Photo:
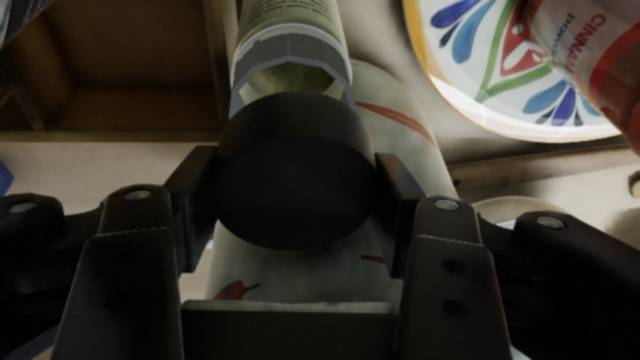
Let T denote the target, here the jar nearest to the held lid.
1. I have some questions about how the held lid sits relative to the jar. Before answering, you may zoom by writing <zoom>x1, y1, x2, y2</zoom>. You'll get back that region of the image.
<zoom>190, 20, 410, 240</zoom>
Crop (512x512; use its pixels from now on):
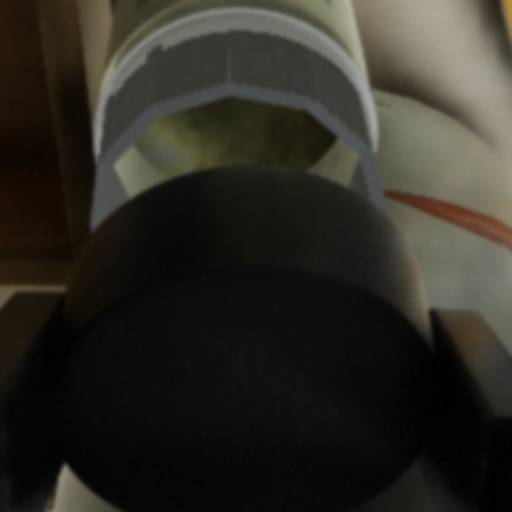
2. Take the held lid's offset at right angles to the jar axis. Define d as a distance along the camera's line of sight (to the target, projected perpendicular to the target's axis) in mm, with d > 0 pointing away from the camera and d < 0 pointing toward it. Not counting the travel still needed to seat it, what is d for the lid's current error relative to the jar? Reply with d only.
4.3
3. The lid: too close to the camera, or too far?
Too far
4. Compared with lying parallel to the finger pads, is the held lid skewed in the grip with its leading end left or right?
Left
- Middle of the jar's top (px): (241, 221)
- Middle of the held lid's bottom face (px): (245, 318)
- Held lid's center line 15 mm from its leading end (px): (247, 396)
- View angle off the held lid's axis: 41°
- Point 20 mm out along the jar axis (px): (243, 309)
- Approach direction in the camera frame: [-0.06, -0.70, 0.71]
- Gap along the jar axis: 16.9 mm
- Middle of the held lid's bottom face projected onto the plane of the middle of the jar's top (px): (243, 244)
